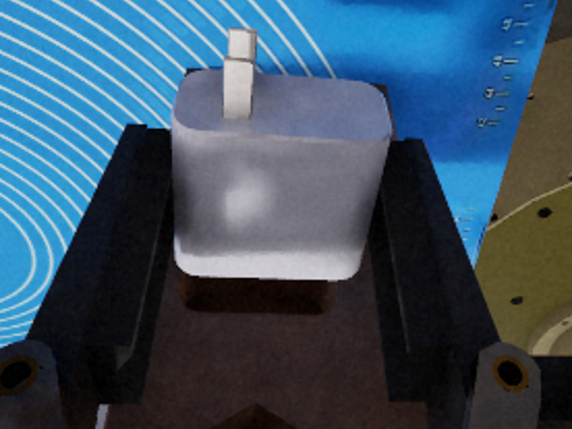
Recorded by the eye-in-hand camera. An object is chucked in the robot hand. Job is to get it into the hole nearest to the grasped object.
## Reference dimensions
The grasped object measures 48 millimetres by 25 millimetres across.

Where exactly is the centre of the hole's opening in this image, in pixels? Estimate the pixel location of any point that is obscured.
x=260, y=275
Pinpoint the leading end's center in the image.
x=270, y=240
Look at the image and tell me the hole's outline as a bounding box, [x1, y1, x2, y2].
[174, 239, 339, 315]
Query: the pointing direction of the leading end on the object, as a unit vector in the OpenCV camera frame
[-0.13, 0.82, 0.56]
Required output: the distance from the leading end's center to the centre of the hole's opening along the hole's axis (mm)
32 mm
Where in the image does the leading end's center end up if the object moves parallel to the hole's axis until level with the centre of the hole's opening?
x=261, y=304
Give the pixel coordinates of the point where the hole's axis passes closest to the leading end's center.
x=268, y=210
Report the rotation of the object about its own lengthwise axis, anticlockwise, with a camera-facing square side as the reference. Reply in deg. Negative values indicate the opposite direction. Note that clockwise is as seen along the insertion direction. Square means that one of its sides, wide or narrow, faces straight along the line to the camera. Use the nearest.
3
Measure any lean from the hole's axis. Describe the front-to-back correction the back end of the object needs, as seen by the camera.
Leaning toward the camera
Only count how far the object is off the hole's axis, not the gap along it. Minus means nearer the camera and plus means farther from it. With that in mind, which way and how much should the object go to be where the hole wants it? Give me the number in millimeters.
+10 mm
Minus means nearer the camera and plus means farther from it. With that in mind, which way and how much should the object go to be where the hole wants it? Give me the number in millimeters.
+10 mm
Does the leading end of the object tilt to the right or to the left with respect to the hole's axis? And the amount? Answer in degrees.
right, 1 deg
